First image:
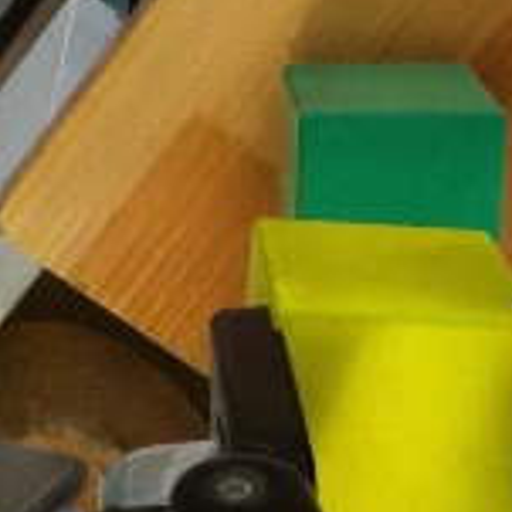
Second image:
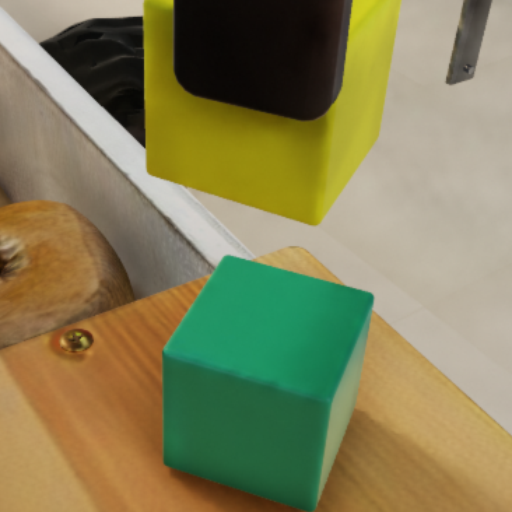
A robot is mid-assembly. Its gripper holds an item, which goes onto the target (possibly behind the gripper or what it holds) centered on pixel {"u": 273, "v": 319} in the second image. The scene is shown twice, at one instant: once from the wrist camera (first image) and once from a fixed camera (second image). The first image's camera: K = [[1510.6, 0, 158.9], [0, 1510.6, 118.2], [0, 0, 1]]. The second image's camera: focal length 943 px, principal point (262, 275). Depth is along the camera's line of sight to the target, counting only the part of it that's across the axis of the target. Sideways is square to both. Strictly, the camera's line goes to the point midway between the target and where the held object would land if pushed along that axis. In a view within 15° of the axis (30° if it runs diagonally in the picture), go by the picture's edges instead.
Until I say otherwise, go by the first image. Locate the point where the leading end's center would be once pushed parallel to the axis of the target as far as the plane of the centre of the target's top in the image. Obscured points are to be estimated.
(334, 255)
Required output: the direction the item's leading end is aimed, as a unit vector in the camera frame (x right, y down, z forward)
[-0.02, -0.28, 0.96]
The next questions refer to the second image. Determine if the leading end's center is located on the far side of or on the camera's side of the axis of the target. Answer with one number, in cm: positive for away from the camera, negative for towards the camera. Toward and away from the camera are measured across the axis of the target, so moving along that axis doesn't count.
1.05
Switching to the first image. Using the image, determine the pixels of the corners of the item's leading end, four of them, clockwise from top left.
(253, 214), (488, 228), (459, 441), (233, 430)
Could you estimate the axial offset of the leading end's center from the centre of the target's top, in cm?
2.56
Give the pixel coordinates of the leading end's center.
(358, 331)
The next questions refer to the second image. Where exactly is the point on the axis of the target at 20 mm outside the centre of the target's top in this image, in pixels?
(282, 224)
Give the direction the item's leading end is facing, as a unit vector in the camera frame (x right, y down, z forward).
[-0.06, 0.77, 0.64]
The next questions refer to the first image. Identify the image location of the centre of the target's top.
(400, 213)
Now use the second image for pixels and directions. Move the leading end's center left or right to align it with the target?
Right
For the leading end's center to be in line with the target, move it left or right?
Right
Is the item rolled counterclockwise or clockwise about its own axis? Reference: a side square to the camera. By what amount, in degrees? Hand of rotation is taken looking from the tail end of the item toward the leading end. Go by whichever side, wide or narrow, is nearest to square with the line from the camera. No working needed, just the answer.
21.1° clockwise
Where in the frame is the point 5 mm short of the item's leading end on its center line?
(268, 130)
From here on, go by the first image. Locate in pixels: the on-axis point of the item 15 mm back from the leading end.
(378, 384)
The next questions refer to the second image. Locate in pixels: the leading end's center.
(266, 157)
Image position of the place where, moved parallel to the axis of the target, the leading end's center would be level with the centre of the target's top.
(257, 279)
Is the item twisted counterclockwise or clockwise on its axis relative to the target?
Clockwise
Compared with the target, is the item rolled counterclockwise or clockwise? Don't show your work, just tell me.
Clockwise
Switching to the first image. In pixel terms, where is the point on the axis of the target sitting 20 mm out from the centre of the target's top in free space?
(426, 268)
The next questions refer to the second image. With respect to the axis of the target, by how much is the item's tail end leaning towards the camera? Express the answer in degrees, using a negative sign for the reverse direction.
1.0
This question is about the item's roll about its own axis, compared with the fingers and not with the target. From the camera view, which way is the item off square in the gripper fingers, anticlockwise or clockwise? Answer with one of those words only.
clockwise
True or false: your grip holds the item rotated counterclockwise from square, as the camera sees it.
False
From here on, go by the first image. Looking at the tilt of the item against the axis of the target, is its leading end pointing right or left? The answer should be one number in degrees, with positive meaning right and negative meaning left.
-1.0
